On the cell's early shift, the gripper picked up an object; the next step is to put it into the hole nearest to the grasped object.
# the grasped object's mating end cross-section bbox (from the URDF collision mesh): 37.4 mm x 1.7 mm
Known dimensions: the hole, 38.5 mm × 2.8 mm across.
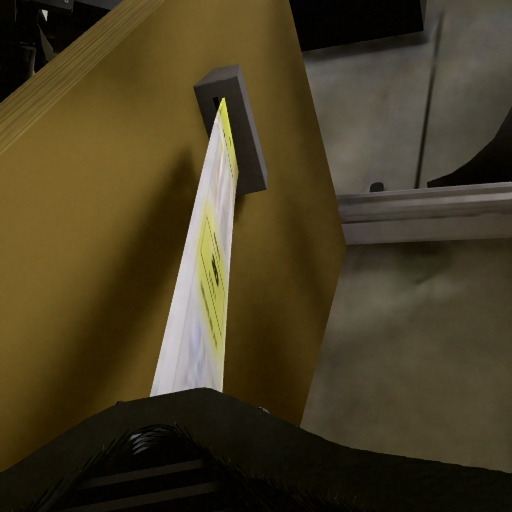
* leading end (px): (230, 136)
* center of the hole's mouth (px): (225, 132)
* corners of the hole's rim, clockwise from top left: (212, 98), (217, 96), (237, 165), (232, 166)
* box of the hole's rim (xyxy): [212, 96, 237, 166]
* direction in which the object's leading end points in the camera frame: [-0.01, -0.43, 0.90]
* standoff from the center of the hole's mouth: 21.1 mm
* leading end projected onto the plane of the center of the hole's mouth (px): (233, 121)
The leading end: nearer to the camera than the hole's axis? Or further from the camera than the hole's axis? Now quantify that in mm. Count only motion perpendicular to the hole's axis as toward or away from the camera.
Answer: nearer, 6.8 mm
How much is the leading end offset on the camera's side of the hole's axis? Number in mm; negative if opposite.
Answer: 6.8
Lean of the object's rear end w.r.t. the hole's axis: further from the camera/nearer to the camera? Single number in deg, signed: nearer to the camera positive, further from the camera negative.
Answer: 7
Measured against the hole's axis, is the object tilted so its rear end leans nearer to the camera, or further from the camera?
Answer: nearer
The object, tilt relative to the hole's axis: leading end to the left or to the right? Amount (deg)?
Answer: left, 1°
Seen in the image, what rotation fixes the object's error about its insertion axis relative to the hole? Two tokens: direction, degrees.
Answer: anticlockwise 4
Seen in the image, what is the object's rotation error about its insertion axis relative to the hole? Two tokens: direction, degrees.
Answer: clockwise 4
